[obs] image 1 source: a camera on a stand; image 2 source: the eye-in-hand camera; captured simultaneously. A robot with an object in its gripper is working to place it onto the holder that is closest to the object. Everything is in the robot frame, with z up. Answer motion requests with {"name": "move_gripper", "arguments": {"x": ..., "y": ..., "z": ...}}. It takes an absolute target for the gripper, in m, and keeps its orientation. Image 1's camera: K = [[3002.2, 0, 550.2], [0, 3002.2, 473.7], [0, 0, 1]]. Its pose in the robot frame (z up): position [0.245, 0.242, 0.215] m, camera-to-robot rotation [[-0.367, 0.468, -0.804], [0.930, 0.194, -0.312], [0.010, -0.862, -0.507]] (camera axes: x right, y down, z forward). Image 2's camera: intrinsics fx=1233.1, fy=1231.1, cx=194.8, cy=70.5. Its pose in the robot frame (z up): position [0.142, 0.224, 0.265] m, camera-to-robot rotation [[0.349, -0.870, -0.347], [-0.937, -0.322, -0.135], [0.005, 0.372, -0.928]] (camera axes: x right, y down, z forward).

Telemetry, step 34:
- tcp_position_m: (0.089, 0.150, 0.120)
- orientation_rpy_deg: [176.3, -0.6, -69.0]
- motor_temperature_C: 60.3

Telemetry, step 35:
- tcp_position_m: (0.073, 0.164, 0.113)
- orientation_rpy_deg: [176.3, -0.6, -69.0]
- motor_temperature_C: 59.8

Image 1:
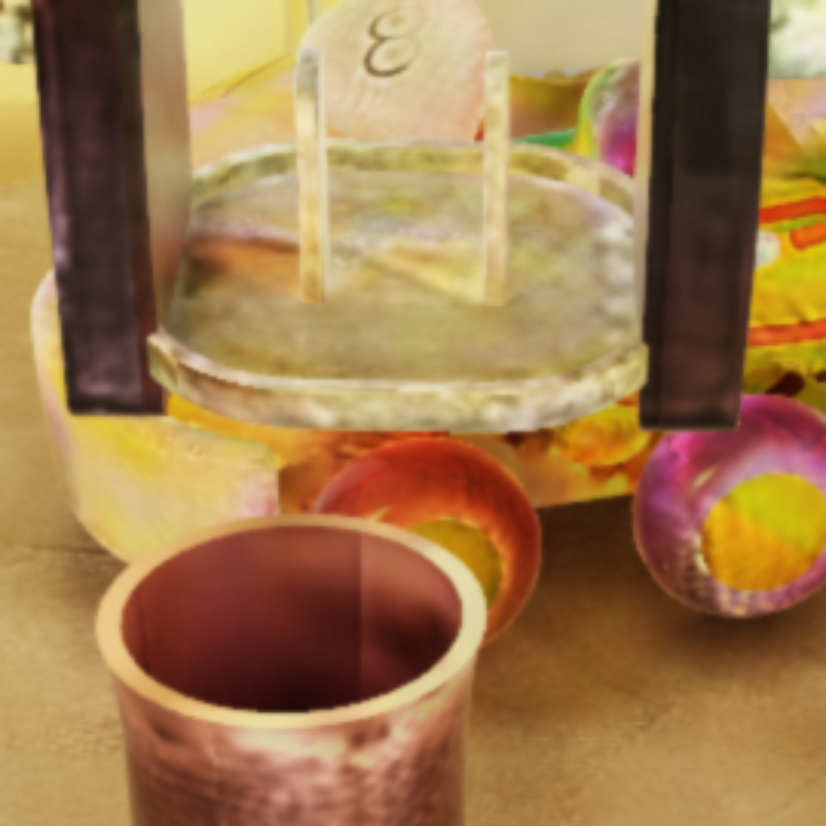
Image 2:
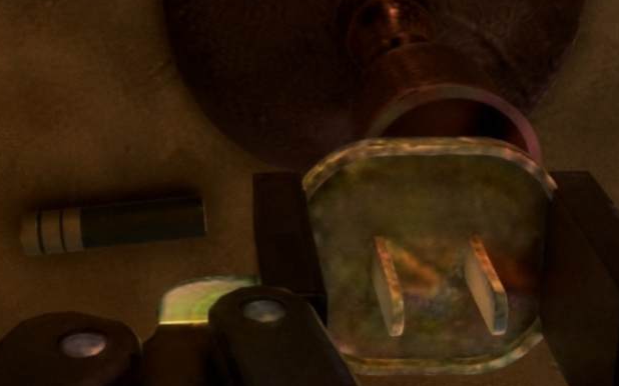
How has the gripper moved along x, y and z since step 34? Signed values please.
(-0.016, 0.014, -0.007)
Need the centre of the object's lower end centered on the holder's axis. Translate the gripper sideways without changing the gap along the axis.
{"name": "move_gripper", "arguments": {"x": 0.074, "y": 0.155, "z": 0.113}}
